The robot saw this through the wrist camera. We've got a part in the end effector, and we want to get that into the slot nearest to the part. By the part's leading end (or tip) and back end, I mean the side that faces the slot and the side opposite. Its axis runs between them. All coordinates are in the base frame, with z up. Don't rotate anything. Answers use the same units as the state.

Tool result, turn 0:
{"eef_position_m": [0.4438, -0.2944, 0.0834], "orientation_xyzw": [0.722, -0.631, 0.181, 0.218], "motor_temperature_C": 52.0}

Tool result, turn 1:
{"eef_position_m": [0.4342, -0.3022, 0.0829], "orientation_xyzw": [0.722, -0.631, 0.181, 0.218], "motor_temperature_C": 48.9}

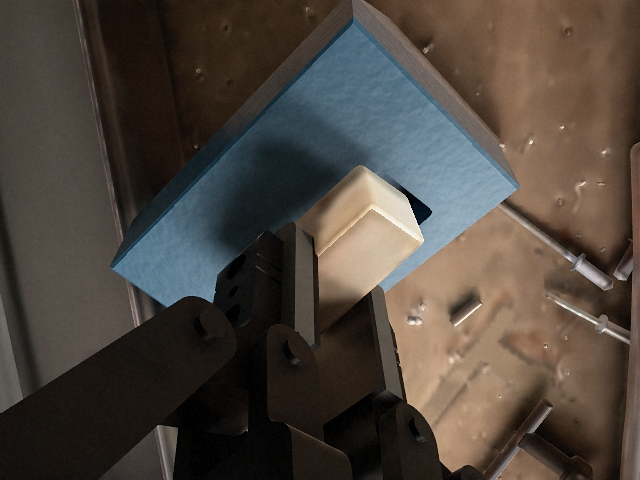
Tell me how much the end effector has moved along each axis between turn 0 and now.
[-0.0096, -0.0078, -0.0005]
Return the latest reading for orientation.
[0.722, -0.631, 0.181, 0.218]
